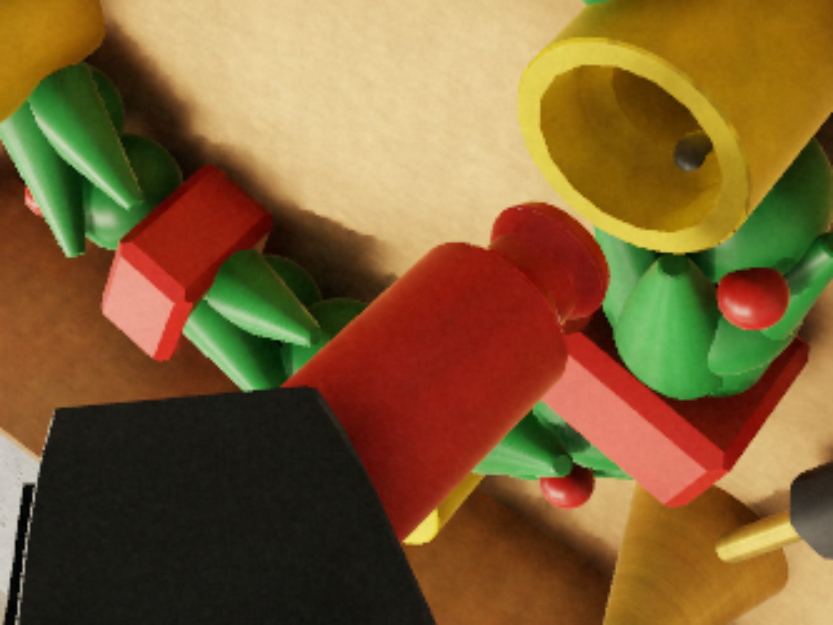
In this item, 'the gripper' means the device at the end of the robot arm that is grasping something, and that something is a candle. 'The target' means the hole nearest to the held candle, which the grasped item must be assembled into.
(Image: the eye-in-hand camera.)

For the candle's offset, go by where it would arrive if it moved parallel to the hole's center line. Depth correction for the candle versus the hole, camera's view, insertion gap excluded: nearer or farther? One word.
nearer
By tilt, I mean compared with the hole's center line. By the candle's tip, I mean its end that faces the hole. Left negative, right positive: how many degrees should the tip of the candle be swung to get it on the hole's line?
-3°
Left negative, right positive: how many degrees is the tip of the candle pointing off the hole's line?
3°
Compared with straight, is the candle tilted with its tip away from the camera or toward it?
It's tilted with its tip toward the camera.
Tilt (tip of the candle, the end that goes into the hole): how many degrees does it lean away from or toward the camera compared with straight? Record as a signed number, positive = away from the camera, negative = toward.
-2°
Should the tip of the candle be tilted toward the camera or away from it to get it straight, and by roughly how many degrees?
Away from the camera, 2°
